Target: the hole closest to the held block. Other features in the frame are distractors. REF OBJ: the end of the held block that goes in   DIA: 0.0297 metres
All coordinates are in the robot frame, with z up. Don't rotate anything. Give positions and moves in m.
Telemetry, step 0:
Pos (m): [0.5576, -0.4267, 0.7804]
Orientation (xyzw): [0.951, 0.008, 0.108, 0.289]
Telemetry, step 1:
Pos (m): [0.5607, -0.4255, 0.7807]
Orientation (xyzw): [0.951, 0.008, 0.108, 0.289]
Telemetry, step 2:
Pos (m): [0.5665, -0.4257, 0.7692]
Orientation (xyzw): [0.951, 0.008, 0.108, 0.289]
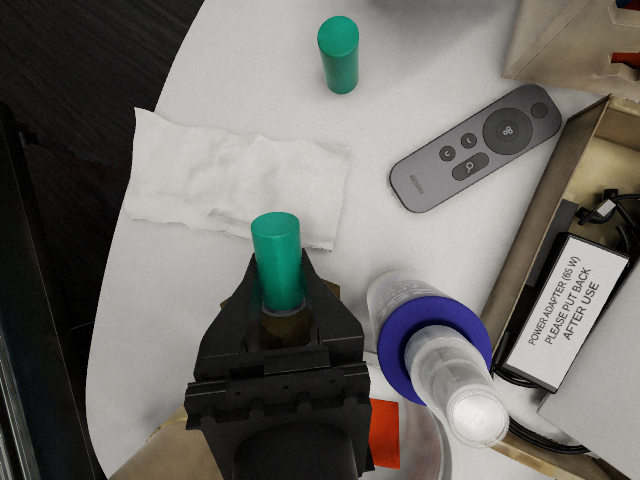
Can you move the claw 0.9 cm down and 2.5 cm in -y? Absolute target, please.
[0.5665, -0.4507, 0.7602]
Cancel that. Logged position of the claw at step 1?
[0.5607, -0.4255, 0.7807]
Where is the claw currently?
[0.5665, -0.4257, 0.7692]
